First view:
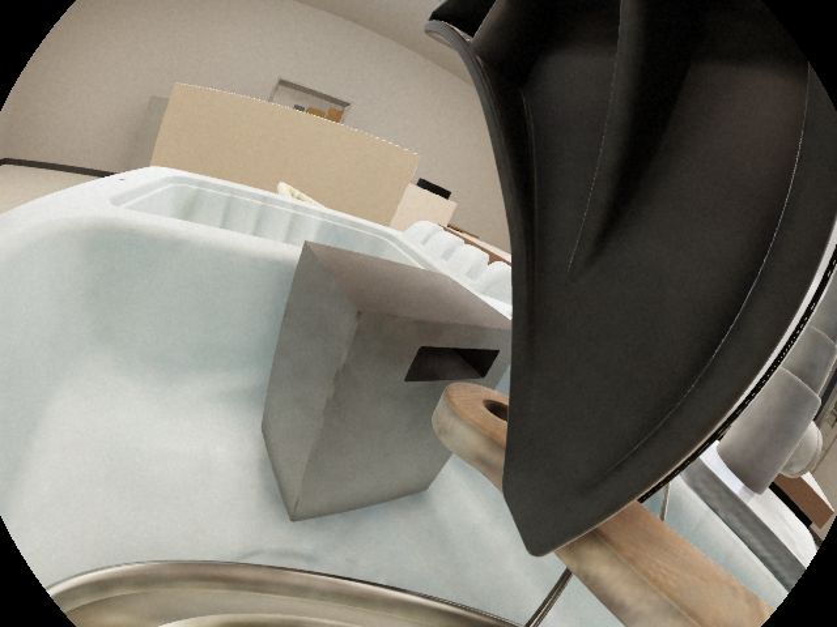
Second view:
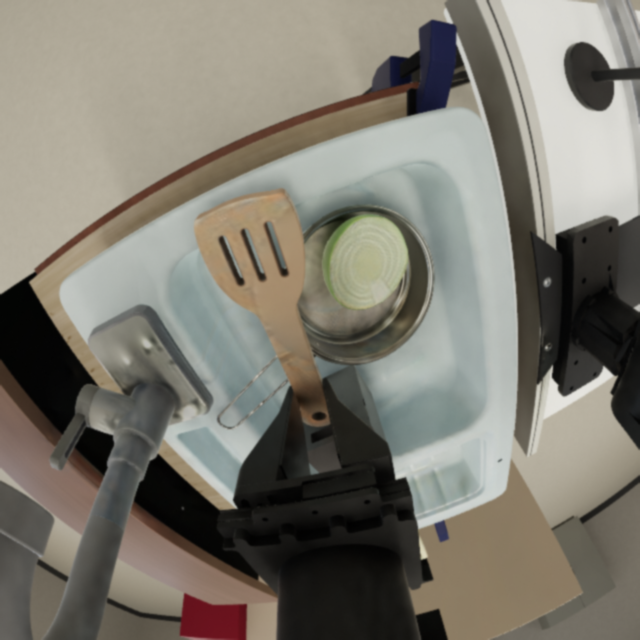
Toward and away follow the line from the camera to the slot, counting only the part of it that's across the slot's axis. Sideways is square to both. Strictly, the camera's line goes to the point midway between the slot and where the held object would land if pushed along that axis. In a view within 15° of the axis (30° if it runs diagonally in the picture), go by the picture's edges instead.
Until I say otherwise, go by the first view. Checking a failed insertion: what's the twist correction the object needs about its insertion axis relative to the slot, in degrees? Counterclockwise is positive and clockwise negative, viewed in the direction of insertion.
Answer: 4°

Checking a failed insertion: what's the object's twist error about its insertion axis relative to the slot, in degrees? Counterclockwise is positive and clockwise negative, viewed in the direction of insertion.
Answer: -4°

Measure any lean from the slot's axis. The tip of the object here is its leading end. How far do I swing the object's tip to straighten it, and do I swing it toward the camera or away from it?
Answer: 17°, toward the camera

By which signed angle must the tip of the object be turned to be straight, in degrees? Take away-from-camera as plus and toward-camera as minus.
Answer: -17°

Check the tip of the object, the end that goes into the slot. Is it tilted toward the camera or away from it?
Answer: Away from it

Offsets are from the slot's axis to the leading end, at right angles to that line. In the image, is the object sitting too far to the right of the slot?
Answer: No

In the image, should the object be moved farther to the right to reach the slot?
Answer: Yes

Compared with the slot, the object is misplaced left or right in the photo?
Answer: Left

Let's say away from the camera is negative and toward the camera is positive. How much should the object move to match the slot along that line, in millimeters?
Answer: +3.0 mm

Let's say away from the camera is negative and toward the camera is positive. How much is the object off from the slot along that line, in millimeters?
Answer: -3.0 mm
